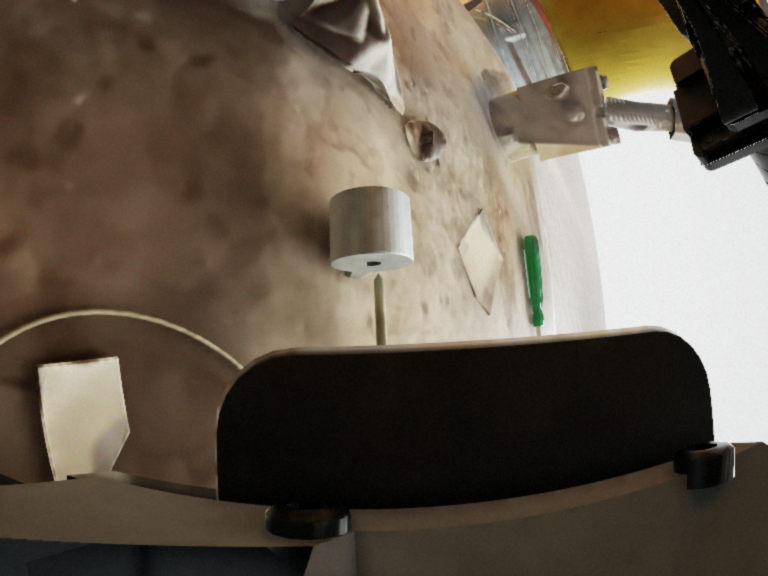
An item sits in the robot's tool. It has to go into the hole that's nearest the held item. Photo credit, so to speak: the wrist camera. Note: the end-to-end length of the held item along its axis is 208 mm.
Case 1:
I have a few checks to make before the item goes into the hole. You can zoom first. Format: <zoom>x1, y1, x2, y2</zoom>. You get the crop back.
<zoom>320, 250, 420, 350</zoom>
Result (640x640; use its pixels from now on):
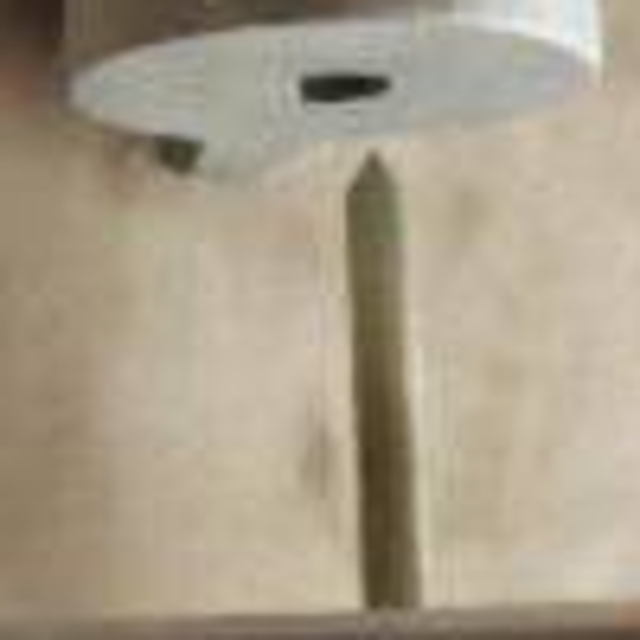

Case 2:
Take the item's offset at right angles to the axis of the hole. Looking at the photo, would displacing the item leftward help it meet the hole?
Yes

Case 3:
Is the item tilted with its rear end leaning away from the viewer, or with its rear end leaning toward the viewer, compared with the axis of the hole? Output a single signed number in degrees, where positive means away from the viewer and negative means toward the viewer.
-8

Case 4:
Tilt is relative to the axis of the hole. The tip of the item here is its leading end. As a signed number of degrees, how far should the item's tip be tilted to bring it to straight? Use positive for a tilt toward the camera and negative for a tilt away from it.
+8°
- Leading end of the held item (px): [374, 146]
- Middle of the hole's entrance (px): [332, 87]
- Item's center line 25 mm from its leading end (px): [395, 571]
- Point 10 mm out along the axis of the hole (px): [339, 256]
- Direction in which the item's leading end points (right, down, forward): [-0.05, -0.96, 0.29]
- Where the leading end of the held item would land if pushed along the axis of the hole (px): [372, 86]
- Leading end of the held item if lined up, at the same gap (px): [335, 147]
